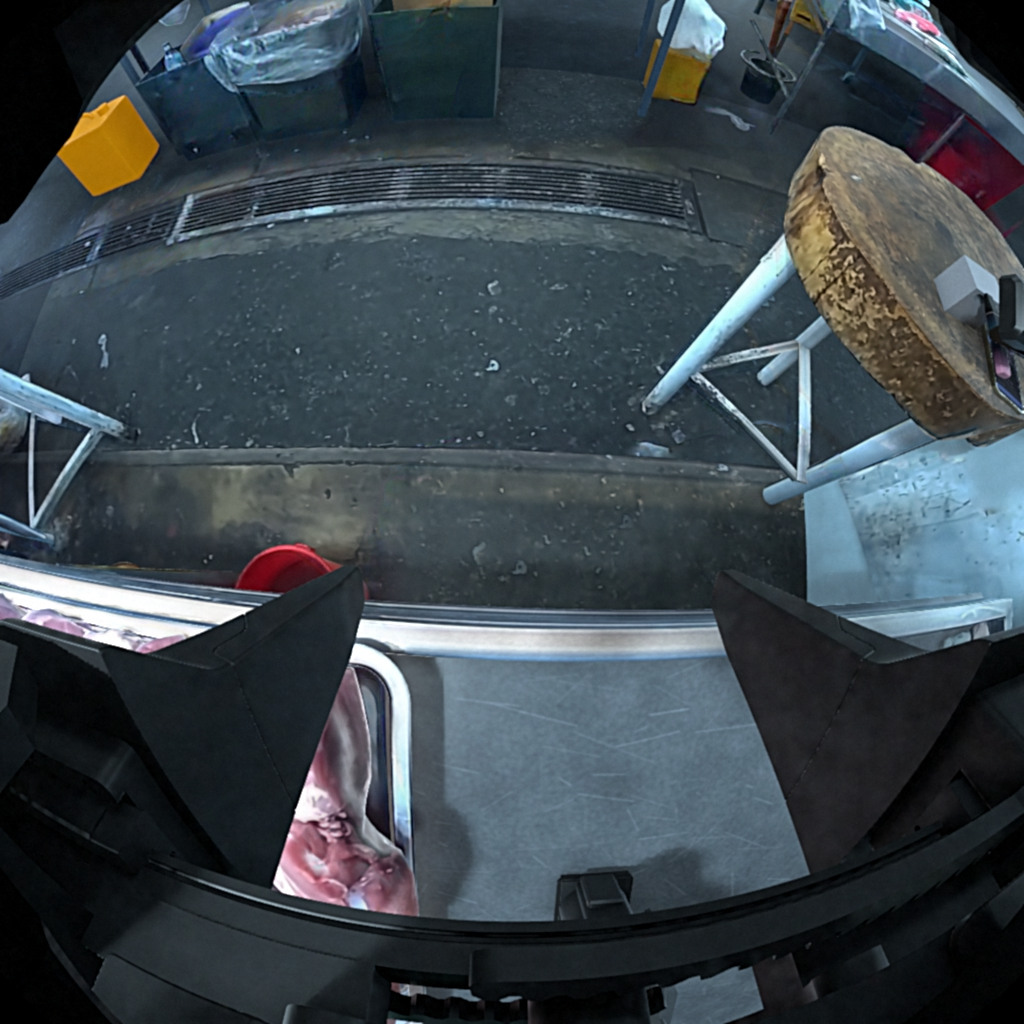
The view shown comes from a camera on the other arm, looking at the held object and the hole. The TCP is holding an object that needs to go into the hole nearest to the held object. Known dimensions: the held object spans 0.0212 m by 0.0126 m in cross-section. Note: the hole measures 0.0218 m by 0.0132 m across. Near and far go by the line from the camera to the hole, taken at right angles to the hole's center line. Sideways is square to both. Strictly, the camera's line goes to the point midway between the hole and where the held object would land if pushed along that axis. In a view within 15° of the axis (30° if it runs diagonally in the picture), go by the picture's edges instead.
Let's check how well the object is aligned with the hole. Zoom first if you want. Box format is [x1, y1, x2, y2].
[924, 260, 1024, 360]
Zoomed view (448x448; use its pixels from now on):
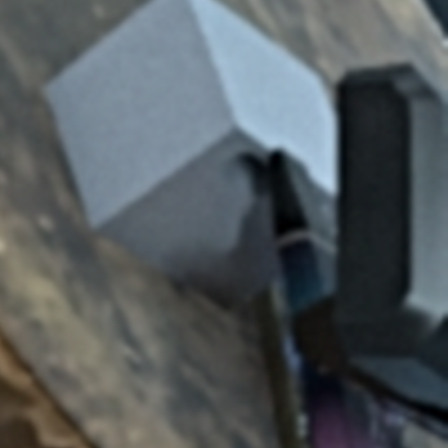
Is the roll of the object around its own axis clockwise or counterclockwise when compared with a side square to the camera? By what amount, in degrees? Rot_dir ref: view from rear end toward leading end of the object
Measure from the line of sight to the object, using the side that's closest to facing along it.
counterclockwise, 30°
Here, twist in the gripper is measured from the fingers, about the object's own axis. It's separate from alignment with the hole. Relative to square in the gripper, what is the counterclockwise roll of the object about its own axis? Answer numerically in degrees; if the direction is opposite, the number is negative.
-1
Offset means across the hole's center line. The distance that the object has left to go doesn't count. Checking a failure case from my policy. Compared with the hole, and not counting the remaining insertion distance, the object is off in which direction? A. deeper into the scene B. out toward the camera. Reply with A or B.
B
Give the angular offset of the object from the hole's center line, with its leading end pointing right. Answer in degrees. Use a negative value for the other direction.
+6
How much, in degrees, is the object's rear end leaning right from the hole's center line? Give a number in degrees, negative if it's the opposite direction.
-6
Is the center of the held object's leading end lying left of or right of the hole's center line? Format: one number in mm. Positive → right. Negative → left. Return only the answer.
+11.7
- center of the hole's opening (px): (252, 174)
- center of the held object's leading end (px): (286, 158)
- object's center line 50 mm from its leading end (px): (325, 334)
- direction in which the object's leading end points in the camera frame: [0.12, -0.99, 0.04]
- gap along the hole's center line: 0.8 mm
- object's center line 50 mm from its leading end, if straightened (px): (341, 325)
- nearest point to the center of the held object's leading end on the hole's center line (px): (253, 177)
